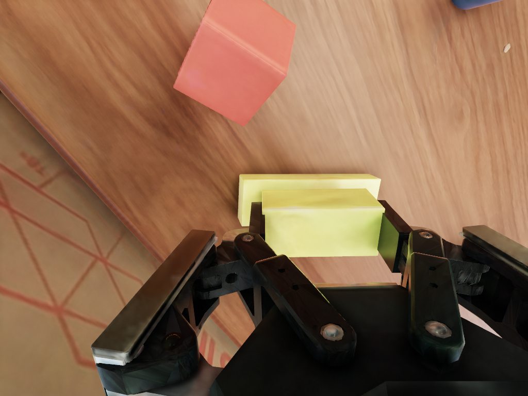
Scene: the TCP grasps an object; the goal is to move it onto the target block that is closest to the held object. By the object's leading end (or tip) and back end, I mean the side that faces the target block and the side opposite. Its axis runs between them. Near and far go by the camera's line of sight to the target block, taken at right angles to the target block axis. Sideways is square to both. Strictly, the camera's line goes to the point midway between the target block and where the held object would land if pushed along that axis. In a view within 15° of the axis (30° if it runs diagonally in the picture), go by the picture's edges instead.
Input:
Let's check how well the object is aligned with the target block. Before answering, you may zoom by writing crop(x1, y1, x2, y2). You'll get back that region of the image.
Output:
crop(200, 80, 480, 360)
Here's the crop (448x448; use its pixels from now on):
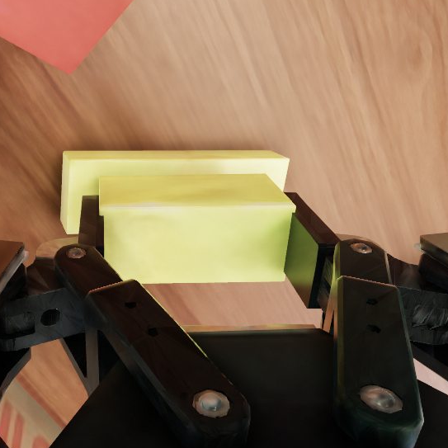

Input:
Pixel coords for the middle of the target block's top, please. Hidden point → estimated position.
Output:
(182, 195)

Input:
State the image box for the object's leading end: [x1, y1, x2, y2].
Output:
[99, 172, 266, 242]

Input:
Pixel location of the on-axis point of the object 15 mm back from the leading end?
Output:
(187, 227)

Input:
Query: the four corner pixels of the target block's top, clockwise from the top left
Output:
(69, 159), (290, 157), (277, 225), (65, 235)

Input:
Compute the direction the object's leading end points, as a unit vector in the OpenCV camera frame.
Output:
[0.00, -0.39, 0.92]

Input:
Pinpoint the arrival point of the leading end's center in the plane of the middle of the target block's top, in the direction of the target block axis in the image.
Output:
(172, 200)

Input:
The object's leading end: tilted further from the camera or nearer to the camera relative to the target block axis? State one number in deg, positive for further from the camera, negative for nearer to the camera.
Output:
8

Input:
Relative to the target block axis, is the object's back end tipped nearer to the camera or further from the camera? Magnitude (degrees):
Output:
nearer, 8°

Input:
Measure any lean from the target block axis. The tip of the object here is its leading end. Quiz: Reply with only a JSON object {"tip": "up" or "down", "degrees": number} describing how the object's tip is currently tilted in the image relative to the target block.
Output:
{"tip": "up", "degrees": 11}

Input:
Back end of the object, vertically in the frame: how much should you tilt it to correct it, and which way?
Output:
11°, up

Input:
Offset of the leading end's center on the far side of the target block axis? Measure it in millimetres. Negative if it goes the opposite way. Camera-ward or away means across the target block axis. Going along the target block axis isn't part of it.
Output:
-1.8

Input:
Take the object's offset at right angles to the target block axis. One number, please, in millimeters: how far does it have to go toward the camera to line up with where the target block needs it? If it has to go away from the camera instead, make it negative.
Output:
-1.8 mm

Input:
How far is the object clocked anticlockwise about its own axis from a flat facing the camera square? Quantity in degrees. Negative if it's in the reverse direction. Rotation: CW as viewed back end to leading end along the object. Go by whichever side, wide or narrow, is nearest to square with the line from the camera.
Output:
-20

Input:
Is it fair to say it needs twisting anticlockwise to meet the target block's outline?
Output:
No

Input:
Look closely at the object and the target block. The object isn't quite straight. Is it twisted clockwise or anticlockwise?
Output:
anticlockwise

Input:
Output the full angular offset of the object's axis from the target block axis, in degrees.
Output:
14°
